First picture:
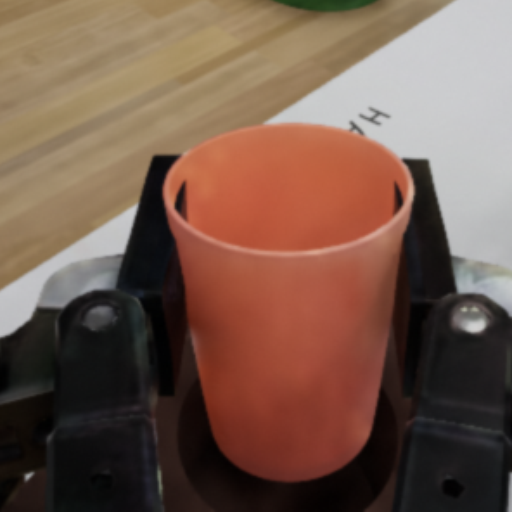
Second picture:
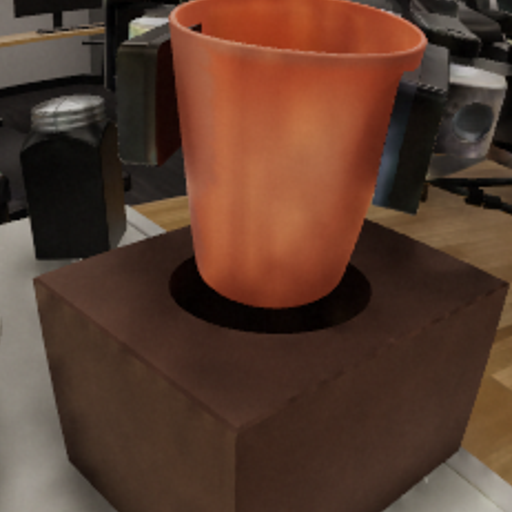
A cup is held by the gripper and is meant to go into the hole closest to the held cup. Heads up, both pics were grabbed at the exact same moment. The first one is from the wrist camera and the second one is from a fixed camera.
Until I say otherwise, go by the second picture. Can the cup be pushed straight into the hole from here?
No. Swing the cup's upper end 3° to the left and 12° further from the camera, pivoting on its leading end. Then slide it straight in.
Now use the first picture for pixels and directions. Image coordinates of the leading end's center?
[292, 420]
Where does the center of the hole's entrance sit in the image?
[288, 427]
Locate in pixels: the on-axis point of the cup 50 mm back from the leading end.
[289, 191]
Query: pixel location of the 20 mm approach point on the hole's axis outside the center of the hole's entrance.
[296, 362]
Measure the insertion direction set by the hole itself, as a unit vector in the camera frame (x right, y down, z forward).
[-0.08, 0.79, 0.61]
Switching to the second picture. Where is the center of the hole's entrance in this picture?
[270, 281]
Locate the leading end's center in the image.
[270, 264]
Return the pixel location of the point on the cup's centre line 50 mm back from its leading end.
[298, 28]
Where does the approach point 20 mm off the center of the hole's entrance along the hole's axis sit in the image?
[276, 190]
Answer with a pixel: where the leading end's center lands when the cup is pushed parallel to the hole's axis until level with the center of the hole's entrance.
[269, 279]
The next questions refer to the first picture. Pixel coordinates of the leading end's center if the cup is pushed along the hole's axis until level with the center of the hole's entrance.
[291, 431]
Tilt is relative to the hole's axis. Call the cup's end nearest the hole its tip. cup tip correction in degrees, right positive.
-6
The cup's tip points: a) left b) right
b
